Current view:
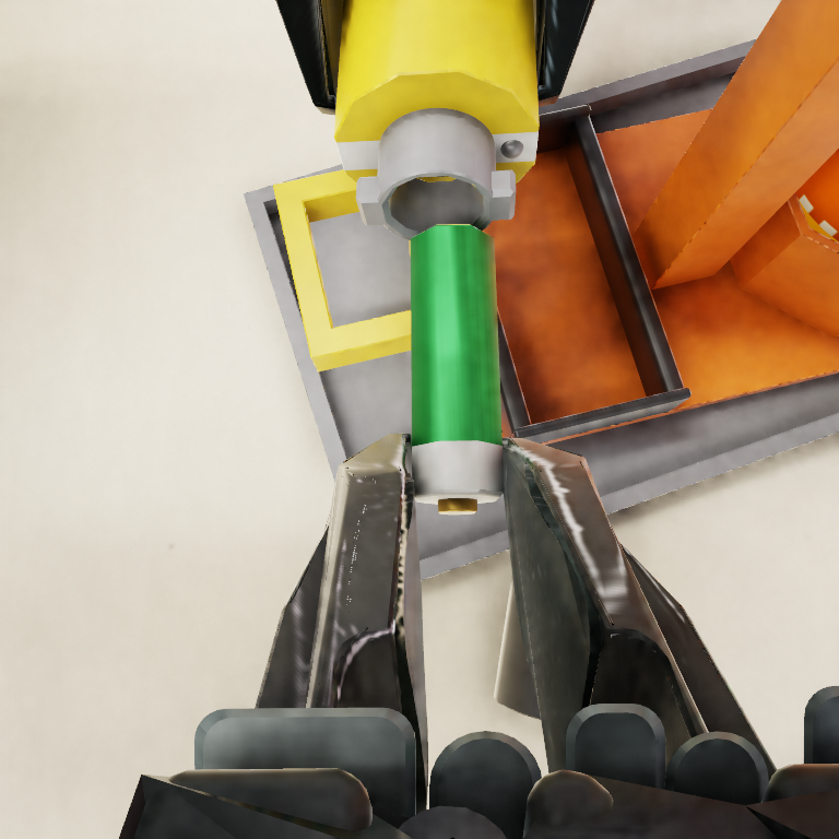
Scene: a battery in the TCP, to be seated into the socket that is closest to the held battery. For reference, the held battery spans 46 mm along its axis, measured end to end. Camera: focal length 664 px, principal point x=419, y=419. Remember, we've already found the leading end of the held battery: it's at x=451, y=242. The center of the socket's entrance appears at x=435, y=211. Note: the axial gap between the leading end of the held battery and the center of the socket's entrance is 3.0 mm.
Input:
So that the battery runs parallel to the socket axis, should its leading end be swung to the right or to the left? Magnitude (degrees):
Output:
right, 1.4°

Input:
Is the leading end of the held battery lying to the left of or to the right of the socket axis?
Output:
right

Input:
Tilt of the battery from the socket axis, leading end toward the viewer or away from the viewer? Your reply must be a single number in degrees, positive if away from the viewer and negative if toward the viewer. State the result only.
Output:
-4.9

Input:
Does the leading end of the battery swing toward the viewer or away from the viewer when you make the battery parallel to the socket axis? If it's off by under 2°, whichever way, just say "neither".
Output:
away

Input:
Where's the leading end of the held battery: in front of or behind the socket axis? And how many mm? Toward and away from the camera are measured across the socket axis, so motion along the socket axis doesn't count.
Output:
behind, 4.7 mm

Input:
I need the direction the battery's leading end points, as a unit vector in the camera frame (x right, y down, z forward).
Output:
[-0.01, -0.97, 0.23]

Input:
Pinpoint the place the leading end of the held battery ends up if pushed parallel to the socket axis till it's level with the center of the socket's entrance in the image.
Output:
x=451, y=227
